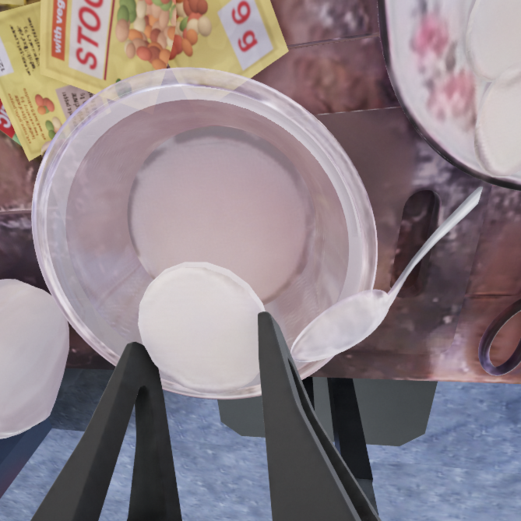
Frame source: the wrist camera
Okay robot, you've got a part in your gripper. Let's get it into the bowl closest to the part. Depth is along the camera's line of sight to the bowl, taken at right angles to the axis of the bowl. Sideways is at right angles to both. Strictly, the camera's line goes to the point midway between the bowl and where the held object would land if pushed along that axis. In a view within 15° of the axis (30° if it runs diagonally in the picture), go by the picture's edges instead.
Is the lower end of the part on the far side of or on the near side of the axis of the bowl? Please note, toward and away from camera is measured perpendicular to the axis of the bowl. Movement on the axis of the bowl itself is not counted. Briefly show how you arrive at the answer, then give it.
Leading end at [205, 329], bowl at [194, 272]
Gap along the axis ≈ 58.6 mm
Pushed straight in, it lands at [230, 263]
Its miss has a component of 23.9 px to the near side
Scale that way ≈ 1.74 px/mm
Offset = 23.9 / 1.74 = 13.7 mm
=> Near side
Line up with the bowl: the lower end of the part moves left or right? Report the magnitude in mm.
Left, 14.5 mm
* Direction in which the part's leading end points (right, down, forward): [0.15, -0.47, 0.87]
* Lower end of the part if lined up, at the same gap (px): [156, 338]
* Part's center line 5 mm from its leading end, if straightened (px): [202, 337]
